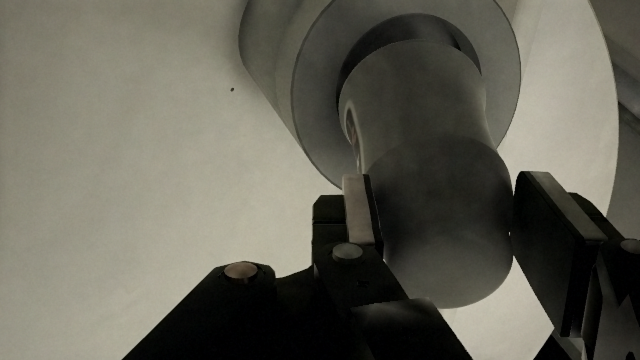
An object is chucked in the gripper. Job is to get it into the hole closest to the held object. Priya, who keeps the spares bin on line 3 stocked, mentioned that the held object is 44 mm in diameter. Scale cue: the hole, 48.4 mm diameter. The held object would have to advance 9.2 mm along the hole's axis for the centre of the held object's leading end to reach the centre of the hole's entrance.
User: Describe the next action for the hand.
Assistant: Tilt the object's back end 11° to the right and 19° toward the top of the picture, pivoting on its leading end. Move the object 3.1 mm to the right. Then slide it straight in.

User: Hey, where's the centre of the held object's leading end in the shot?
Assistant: x=411, y=104

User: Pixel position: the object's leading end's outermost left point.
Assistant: x=338, y=100

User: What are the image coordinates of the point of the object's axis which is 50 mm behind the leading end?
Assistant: x=438, y=213

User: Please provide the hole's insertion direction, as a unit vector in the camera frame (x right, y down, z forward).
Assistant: [-0.23, -0.33, 0.91]

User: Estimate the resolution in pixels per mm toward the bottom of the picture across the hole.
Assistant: 3.1

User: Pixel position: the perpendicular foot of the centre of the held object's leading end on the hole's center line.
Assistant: x=421, y=98

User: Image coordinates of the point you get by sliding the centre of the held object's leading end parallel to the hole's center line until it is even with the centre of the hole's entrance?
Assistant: x=401, y=97

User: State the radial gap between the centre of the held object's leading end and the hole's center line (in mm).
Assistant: 3.4 mm
